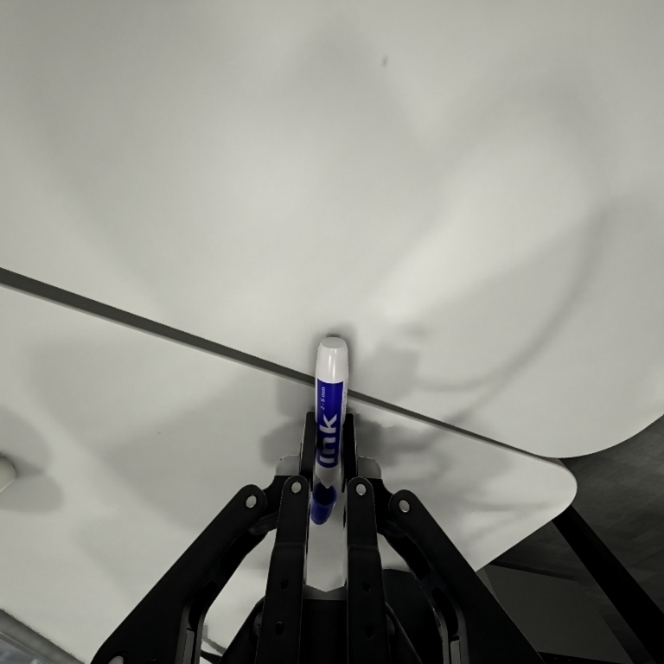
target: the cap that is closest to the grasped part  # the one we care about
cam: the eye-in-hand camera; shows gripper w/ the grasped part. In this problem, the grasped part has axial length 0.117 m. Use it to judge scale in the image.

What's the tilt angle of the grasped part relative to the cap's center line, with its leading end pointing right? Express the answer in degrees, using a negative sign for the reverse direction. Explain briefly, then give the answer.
Leading end at (327, 485)
50 mm back along its center line: (329, 436)
If it were straight, that would be at (341, 436)
The difference has a component of 11.1 px left
At about 1.6 px/mm, that's 11.1 / 1.6 = 6.9 mm
Its tail end leans asin(6.9 / 50) = 8° that way, so its leading end points right
Answer: 8

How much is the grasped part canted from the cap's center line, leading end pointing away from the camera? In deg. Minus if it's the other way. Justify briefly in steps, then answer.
Leading end at (327, 485)
50 mm back along its center line: (329, 436)
If it were straight, that would be at (341, 436)
The difference has a component of 2.8 px towards the camera
At about 1.29 px/mm, that's 2.8 / 1.29 = 2.2 mm
Its tail end leans asin(2.2 / 50) = 3° that way, so its leading end points away from the camera
Answer: 3
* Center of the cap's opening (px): (324, 494)
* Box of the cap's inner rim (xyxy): [314, 483, 334, 505]
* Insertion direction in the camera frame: [-0.18, 0.89, 0.41]
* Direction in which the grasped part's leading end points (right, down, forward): [-0.04, 0.90, 0.42]
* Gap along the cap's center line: 10.5 mm
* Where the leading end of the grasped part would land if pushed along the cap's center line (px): (324, 494)
